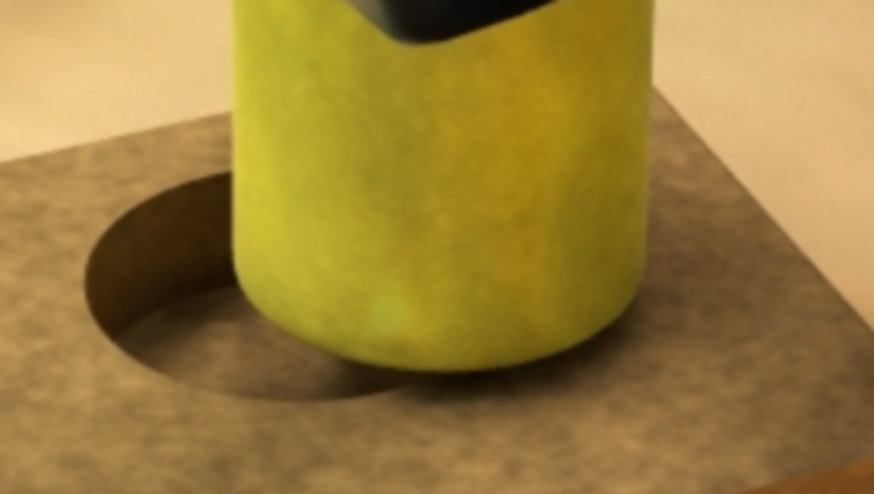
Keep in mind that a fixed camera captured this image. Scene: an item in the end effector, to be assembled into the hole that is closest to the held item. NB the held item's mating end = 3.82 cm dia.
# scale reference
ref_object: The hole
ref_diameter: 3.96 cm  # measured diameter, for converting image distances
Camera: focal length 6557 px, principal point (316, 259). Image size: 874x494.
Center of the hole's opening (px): (297, 280)
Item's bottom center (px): (438, 265)
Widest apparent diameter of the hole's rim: 426 px
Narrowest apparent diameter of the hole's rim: 235 px
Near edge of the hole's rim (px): (292, 403)
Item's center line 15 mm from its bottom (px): (441, 126)
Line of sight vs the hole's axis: 56°
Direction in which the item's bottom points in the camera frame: [-0.01, 0.85, 0.53]
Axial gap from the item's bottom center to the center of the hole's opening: 2 mm
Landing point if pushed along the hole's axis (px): (438, 286)
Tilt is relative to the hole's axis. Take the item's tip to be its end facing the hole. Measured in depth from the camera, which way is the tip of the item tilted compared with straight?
Toward the camera
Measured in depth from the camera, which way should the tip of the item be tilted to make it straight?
Away from the camera
